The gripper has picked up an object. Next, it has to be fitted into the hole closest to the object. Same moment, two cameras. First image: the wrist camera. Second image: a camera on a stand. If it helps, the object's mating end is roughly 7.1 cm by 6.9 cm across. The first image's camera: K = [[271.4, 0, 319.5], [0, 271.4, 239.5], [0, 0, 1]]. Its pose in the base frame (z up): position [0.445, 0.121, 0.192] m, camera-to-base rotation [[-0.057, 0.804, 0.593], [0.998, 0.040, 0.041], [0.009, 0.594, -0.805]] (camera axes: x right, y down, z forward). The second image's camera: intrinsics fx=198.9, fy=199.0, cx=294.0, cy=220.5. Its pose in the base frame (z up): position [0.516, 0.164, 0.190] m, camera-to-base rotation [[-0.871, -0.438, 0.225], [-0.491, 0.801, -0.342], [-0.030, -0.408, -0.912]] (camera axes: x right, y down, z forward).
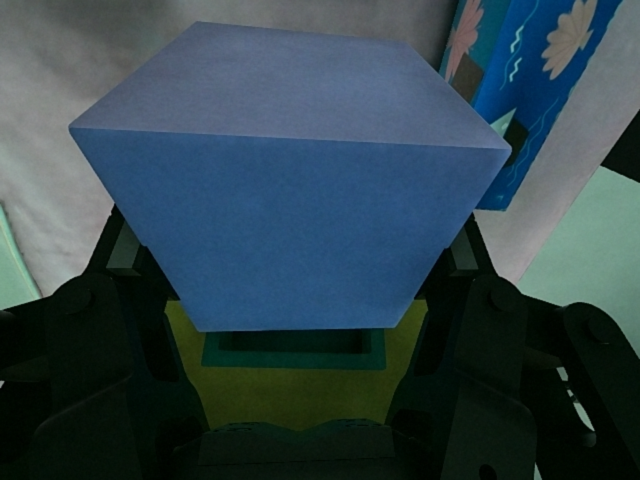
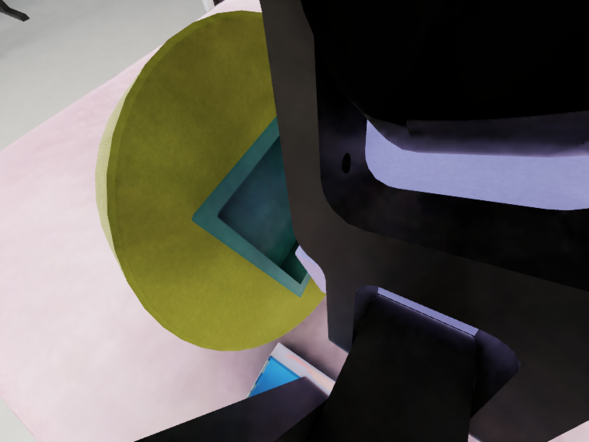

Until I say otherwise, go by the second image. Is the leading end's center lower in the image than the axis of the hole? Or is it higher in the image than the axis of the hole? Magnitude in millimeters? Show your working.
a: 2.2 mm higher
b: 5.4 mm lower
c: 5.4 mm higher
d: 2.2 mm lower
Leading end at (341, 215), hole at (302, 204)
Gap along the axis ≈ 23.2 mm
Pushed straight in, it lands at (305, 208)
Its miss has a component of 4.0 px down in the image
Scale that way ≈ 1.79 px/mm
Offset = 4.0 / 1.79 = 2.2 mm
So: d
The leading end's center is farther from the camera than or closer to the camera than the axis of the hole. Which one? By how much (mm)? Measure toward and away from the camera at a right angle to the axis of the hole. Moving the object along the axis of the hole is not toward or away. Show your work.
The second image: leading end at (341, 215), hole at (302, 204)
The first image: leading end at (299, 251), hole at (299, 275)
Let g be the gap along the axis, d the offset away from the second image's camera, and s the offset downward in the second image
s ≈ 2.2 mm
In the second image it looks 19.8 mm out along the axis: 0.77 g + 0.64 d - 0.01 s = 19.8
In the first image it looks 10.0 mm out along the axis: 0.27 g + 0.86 d + 0.43 s = 10.0
Solving: g = 23.0 mm, d = 3.3 mm
So: farther, 3.3 mm
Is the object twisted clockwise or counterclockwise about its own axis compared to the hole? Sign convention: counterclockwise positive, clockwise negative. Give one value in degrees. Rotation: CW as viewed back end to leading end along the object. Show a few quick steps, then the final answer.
Across its leading end, its midline runs from (310, 278) to (366, 164)
Matched to the hole, that would run from (310, 277) to (365, 166)
So it's rolled about 3° counterclockwise
So: 3
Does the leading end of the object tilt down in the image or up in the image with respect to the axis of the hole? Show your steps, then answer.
Leading end at (341, 215)
10 mm back along its center line: (361, 221)
If it were straight, that would be at (360, 218)
The difference has a component of 3.3 px down in the image
At about 2.16 px/mm, that's 3.3 / 2.16 = 1.5 mm
Its back end leans asin(1.5 / 10) = 9° that way, so its leading end points up in the image
So: up
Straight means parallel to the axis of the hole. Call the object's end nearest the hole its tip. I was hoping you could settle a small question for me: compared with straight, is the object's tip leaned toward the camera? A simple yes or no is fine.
Yes
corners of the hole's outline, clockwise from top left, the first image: (239, 209), (364, 215), (371, 354), (216, 350)
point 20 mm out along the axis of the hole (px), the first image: (298, 262)
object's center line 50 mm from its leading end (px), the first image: (297, 145)
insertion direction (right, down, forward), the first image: [-0.05, 0.40, 0.92]
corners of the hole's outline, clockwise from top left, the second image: (304, 103), (346, 198), (300, 284), (215, 215)
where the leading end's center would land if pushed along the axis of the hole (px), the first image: (300, 268)
